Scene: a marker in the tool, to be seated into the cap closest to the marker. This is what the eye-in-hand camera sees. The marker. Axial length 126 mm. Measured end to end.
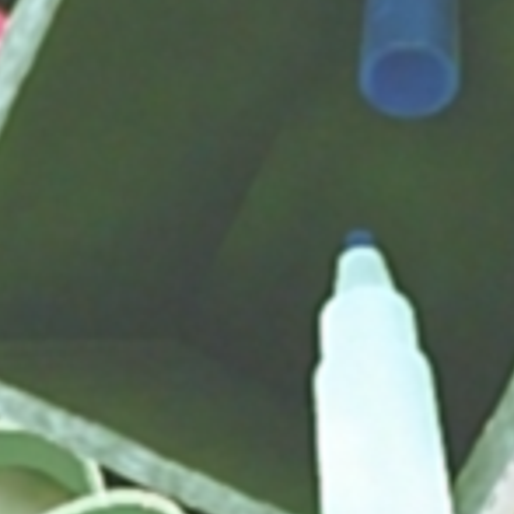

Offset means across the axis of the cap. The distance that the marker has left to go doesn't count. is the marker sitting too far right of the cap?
no

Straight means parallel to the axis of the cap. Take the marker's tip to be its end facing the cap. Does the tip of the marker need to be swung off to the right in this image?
Yes.

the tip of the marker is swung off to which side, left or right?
left

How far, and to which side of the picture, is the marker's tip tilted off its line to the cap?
6.0° to the left

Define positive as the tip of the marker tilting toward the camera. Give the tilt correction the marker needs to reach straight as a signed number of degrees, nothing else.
9.3

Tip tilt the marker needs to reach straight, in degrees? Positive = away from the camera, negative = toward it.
-9.3°
